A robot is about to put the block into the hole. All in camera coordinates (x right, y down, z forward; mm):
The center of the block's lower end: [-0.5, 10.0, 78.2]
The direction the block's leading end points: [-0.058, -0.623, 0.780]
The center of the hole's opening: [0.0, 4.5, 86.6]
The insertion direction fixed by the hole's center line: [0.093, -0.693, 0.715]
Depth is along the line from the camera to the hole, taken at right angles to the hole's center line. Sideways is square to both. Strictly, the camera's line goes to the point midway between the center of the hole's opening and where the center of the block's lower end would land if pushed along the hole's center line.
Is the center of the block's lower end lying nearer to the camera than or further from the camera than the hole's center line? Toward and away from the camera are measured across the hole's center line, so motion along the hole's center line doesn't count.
Nearer

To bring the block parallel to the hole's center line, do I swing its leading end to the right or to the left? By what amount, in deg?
8° right

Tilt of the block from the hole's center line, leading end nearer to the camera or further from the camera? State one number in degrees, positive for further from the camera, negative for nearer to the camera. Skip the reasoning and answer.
6
